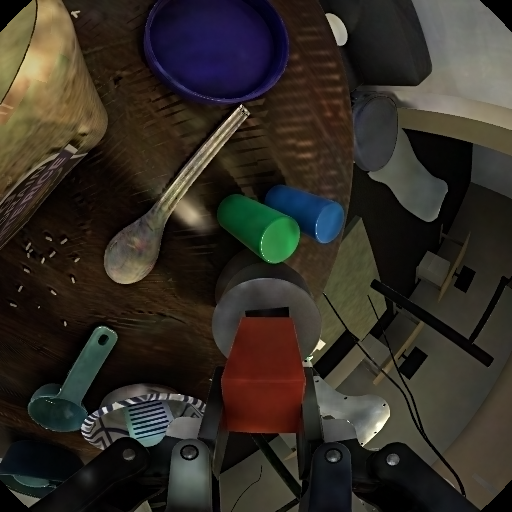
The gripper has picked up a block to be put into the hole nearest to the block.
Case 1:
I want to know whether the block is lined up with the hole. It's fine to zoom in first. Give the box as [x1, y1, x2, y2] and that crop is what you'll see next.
[130, 250, 330, 450]
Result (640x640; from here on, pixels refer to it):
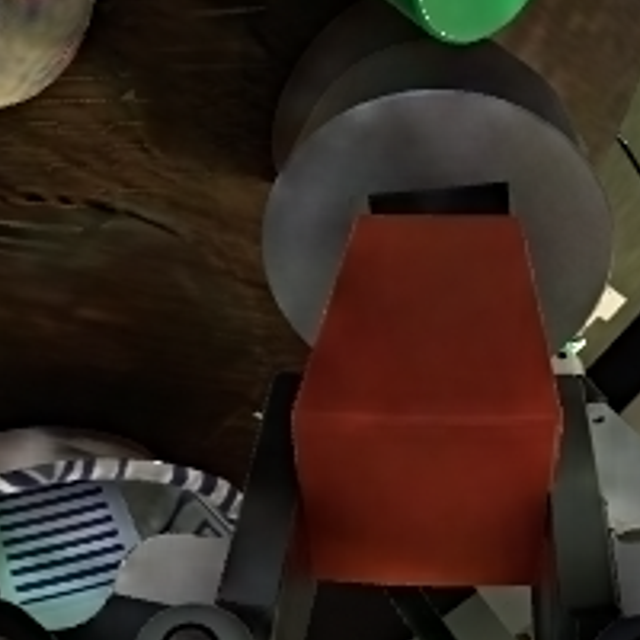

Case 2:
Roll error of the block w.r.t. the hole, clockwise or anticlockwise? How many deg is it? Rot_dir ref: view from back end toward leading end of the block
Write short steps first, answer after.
Across its leading end, its midline runs from (357, 284) to (517, 286)
Matched to the hole, that would run from (358, 291) to (517, 279)
So it's rolled about 6° clockwise
Answer: Clockwise, 6 degrees

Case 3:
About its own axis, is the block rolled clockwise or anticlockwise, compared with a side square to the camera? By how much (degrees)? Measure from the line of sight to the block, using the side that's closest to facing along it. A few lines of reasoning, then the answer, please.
Across its leading end, its midline runs from (357, 284) to (517, 286)
Square to the camera, that would run from (357, 281) to (517, 288)
So it's rolled about 2° anticlockwise
Answer: Anticlockwise, 2 degrees

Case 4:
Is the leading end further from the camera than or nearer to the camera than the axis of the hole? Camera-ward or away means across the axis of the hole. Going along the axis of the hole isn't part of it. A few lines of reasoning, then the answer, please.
Leading end at (437, 286), hole at (437, 260)
Gap along the axis ≈ 13.2 mm
Pushed straight in, it lands at (438, 251)
Its miss has a component of 9.1 px nearer to the camera
Scale that way ≈ 4.25 px/mm
Offset = 9.1 / 4.25 = 2.1 mm
Answer: Nearer

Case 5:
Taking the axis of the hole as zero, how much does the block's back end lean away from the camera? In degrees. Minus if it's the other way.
-5

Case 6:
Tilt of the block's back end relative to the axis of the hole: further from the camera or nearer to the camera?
Nearer

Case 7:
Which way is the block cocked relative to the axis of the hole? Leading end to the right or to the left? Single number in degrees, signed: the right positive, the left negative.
0

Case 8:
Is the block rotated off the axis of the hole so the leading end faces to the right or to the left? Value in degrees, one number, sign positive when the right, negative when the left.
0

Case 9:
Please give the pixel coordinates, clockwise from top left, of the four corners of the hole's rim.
(346, 195), (512, 180), (521, 318), (369, 329)

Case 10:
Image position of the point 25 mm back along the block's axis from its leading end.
(433, 359)

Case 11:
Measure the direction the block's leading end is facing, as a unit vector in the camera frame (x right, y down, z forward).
[0.07, -0.13, 0.99]

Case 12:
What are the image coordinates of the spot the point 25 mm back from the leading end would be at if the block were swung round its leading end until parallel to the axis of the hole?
(434, 370)

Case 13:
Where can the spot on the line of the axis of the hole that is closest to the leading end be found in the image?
(436, 295)

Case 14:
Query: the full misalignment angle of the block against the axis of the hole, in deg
5 degrees
